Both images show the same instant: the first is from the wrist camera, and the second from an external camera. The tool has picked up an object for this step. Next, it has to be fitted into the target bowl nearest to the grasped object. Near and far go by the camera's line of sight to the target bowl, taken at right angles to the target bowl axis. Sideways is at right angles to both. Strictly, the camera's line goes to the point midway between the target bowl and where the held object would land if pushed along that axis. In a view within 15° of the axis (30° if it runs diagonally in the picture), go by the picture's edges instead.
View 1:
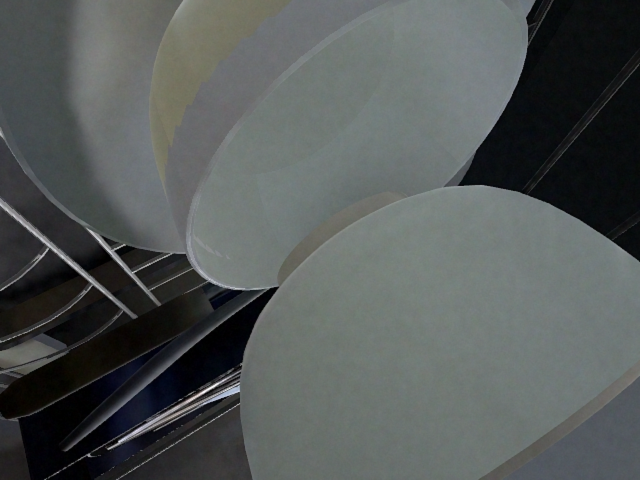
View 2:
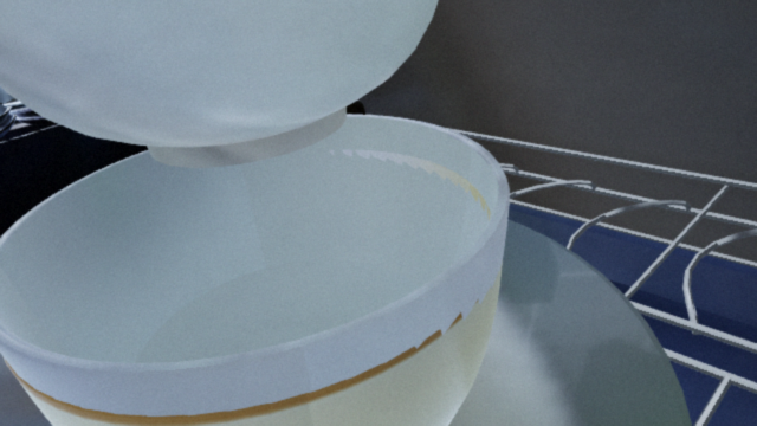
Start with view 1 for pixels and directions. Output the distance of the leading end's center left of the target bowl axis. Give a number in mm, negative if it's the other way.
+18.1
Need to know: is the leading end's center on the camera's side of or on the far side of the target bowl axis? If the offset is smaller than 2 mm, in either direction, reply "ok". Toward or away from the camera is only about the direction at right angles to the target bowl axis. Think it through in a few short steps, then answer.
View 1: leading end at (344, 244), target bowl at (365, 174)
View 2: leading end at (250, 129), target bowl at (255, 200)
Let g be the gap along the axis, d the offset away from view 1's camera, and s the offset to the right in view 1
s ≈ -18.1 mm
In view 1 it looks 13.0 mm out along the axis: 0.91 g + 0.42 d + 0.03 s = 13.0
In view 2 it looks 3.0 mm across the axis (right is positive): -0.8 d - 0.6 s = 3.0
Solving: g = 10.3 mm, d = 9.8 mm
Answer: far side
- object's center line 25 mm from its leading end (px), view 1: (390, 309)
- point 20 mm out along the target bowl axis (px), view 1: (405, 224)
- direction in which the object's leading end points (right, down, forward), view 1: [-0.52, -0.77, 0.37]
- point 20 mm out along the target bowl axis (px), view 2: (234, 116)
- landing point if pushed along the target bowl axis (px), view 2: (259, 167)
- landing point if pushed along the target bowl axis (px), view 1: (327, 219)
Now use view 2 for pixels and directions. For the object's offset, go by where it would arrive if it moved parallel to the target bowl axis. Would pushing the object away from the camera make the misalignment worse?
Yes
